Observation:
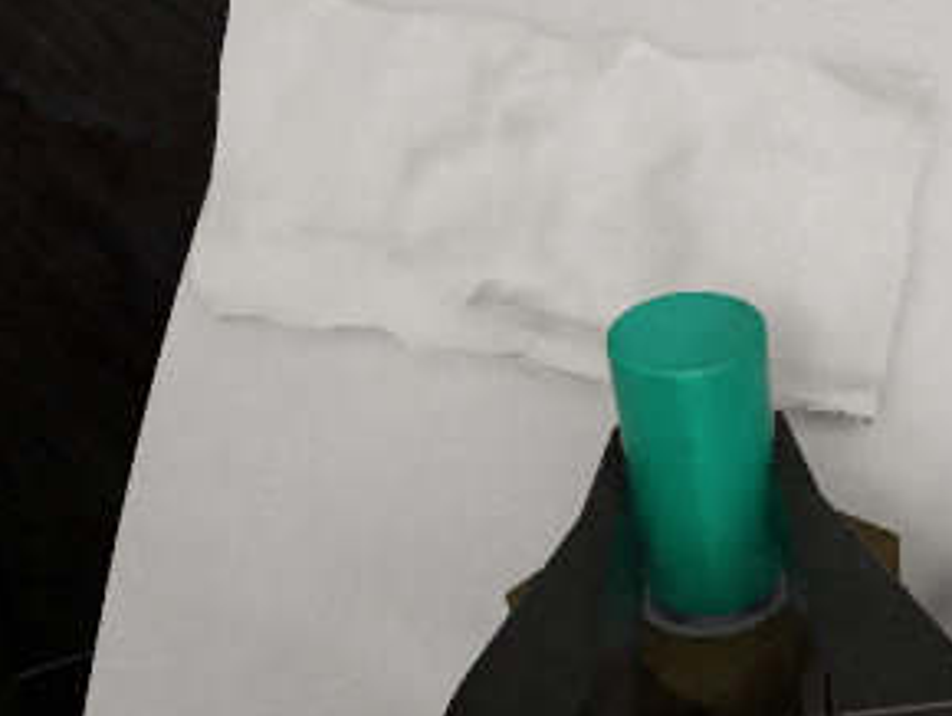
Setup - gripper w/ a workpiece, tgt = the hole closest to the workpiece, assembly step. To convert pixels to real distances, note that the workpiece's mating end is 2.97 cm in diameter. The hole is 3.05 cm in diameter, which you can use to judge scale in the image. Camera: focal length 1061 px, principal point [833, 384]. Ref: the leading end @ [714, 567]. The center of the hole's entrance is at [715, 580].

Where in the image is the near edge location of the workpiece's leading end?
[721, 617]
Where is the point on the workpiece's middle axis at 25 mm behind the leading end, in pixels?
[703, 476]
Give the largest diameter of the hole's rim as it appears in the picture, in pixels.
142
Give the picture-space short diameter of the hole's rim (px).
88
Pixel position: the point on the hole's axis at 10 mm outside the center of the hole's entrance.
[710, 543]
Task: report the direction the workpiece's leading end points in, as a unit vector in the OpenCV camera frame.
[0.03, 0.83, 0.56]
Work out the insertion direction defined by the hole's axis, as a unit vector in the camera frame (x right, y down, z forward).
[0.06, 0.87, 0.48]
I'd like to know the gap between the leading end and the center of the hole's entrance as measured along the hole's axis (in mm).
3.7
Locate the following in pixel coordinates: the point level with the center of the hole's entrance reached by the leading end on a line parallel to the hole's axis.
[716, 581]
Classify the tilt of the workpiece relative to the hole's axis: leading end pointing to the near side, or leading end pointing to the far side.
far side
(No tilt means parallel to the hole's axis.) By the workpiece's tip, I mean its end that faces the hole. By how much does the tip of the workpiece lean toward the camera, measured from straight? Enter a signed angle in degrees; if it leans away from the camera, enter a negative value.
-5°
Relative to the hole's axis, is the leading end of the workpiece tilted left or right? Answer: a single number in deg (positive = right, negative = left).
-1
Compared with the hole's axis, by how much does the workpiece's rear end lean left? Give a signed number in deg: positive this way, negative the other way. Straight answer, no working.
-1
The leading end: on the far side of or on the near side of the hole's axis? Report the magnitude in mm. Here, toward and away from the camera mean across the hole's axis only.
0.4 mm to the near side
